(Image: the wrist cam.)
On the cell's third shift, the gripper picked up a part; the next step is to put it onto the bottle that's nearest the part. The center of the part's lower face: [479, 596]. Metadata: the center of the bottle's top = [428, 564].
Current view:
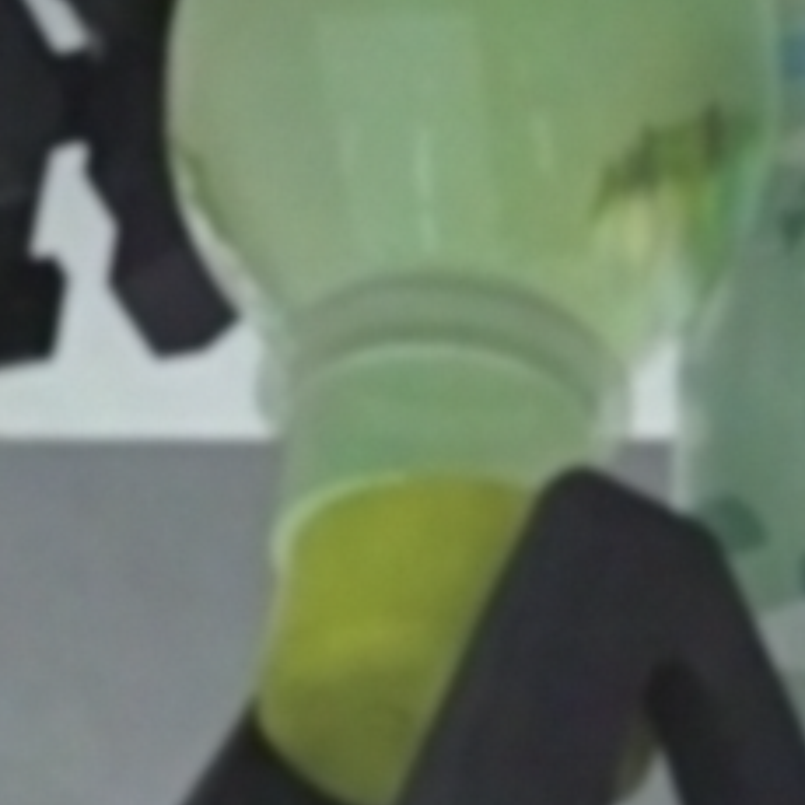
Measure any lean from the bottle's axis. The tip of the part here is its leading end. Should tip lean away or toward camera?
toward

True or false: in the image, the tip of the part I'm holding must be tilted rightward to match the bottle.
False

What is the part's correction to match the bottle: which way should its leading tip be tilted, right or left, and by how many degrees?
Left, 4.8 degrees

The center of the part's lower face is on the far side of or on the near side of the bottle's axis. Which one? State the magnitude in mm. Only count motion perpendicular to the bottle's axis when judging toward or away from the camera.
Near side, 5.6 mm

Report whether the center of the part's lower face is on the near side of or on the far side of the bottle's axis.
Near side
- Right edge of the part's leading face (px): [674, 625]
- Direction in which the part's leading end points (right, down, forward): [0.14, -0.74, 0.66]
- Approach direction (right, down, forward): [0.06, -0.78, 0.63]
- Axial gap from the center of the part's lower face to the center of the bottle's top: 5.8 mm
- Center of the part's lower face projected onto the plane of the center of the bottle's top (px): [484, 532]
